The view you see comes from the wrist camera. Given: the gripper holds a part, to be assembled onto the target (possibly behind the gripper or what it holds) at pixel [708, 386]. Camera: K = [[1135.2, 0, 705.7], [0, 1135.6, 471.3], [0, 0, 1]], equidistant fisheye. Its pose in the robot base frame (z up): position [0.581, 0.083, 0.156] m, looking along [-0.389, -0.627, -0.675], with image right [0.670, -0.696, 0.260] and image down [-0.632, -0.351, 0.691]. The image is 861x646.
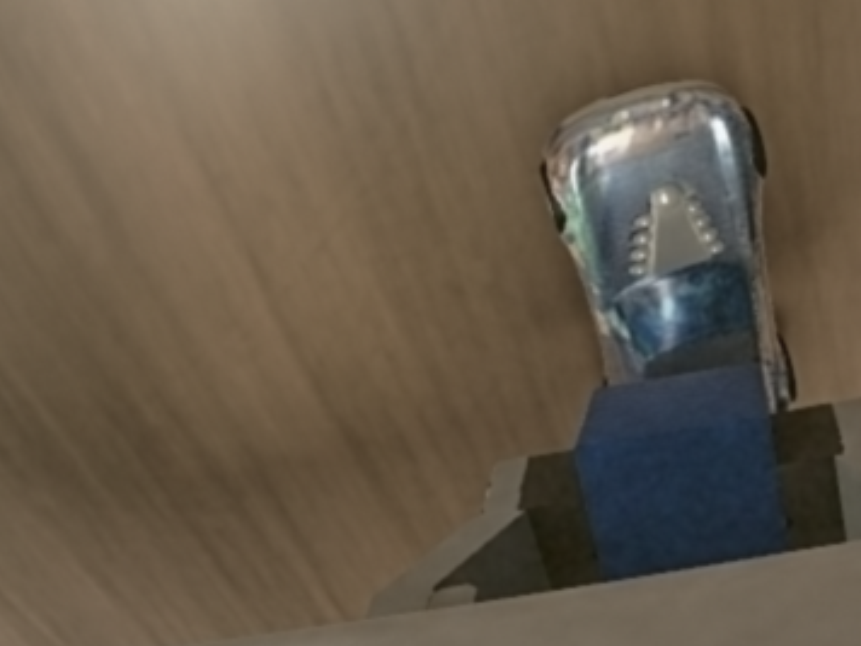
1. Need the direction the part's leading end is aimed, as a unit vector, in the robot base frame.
[-0.12, -0.46, -0.88]

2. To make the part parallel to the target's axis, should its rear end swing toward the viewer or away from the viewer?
Away

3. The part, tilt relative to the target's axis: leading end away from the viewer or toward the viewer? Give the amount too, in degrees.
Away, 27°

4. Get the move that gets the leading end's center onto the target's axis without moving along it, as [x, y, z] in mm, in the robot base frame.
[2.5, -8.1, 0.0]

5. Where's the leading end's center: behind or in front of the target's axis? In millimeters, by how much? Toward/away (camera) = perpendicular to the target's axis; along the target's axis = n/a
In front, 6 mm

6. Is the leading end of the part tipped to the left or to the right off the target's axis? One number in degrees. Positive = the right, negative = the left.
7

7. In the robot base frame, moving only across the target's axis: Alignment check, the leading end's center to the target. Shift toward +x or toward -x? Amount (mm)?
+x, 3 mm

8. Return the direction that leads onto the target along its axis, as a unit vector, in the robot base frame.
[0.00, 0.00, -1.00]
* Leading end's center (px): (690, 453)
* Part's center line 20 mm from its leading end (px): (687, 507)
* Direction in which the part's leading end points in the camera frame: [0.01, -0.37, 0.93]
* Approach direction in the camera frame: [-0.26, -0.69, 0.67]
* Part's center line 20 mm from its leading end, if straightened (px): (726, 552)
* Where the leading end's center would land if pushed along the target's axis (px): (662, 377)
